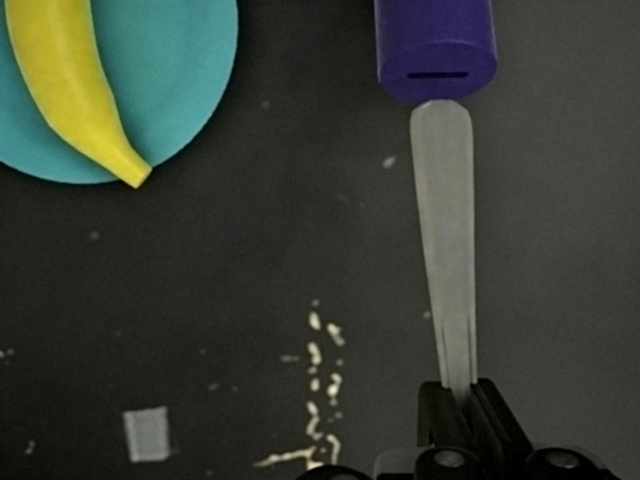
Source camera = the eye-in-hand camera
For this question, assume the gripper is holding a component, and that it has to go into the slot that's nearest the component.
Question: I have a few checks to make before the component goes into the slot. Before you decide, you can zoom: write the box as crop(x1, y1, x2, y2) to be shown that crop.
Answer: crop(300, 0, 590, 290)
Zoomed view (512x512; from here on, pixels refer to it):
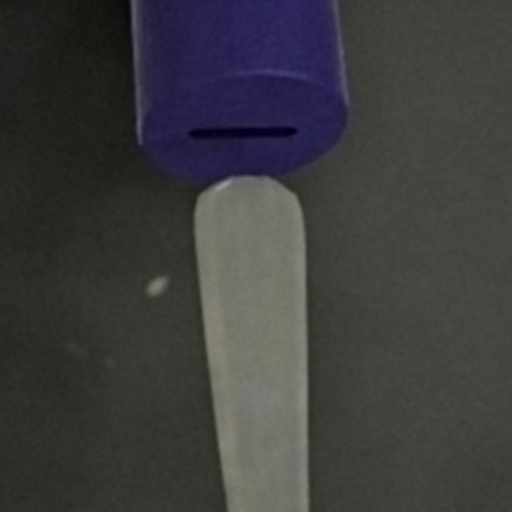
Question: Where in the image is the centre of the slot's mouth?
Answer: (242, 132)
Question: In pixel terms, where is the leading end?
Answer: (246, 178)
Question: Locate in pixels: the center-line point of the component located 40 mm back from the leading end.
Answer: (262, 435)
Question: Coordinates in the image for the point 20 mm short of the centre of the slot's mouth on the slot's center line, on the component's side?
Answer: (252, 253)
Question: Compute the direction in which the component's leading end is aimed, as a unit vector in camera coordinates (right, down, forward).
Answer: [0.00, -0.95, 0.31]
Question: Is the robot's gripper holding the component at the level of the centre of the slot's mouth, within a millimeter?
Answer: No
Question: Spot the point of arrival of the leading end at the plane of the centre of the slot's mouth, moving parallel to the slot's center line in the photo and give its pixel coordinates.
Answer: (242, 130)
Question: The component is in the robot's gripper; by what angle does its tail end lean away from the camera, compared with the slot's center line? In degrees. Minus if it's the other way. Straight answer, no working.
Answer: -1
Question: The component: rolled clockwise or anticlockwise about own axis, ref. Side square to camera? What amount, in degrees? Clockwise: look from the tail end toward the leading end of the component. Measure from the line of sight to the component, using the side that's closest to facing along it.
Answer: Clockwise, 11 degrees
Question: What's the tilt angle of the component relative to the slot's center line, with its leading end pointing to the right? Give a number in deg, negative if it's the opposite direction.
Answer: 1
